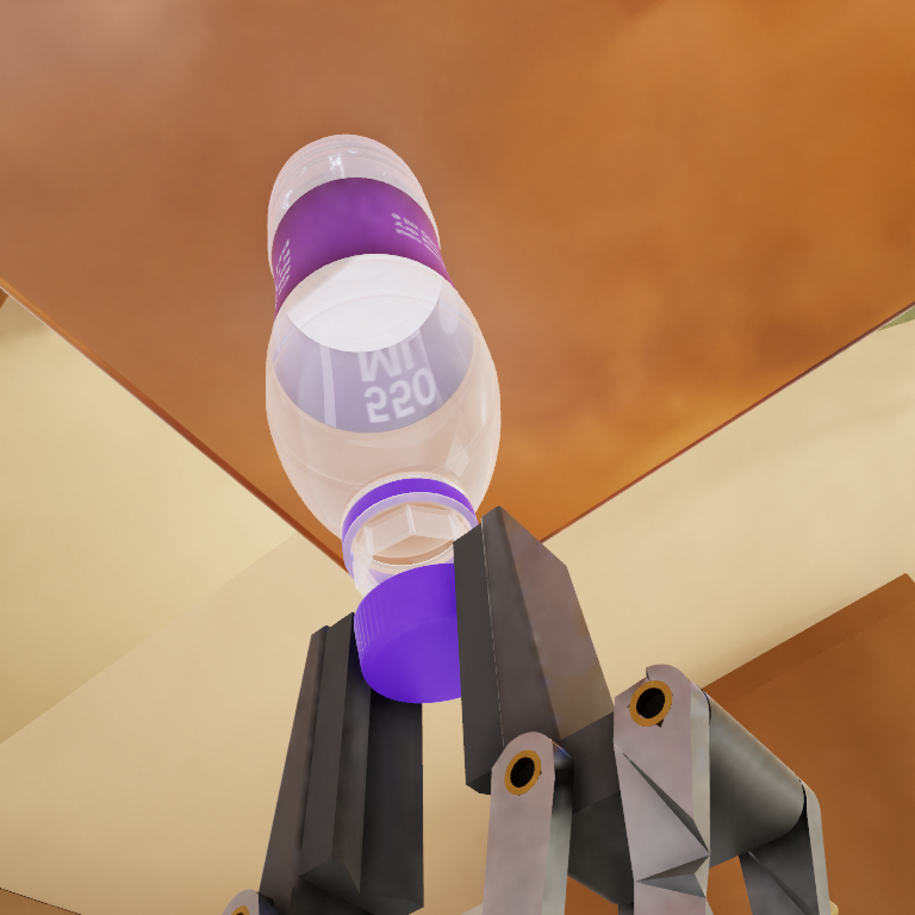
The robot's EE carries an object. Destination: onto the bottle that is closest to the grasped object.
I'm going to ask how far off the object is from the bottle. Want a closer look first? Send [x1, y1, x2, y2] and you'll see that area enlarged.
[310, 450, 550, 690]
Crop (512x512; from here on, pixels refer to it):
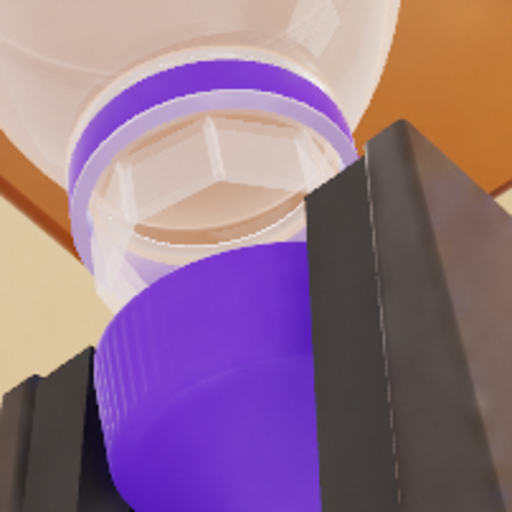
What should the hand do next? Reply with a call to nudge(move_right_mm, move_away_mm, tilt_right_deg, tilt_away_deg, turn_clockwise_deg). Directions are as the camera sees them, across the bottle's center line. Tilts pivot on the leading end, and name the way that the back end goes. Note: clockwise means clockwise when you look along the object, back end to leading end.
nudge(-1.5, -0.1, 1, -7, 0)
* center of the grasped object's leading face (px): x=262, y=348
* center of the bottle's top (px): x=231, y=270
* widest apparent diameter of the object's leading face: 339 px
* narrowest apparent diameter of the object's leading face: 197 px
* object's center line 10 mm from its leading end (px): x=279, y=437
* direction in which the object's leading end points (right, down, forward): [-0.18, -0.69, 0.70]
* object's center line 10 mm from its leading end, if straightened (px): x=279, y=428
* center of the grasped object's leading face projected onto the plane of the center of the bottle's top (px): x=246, y=267
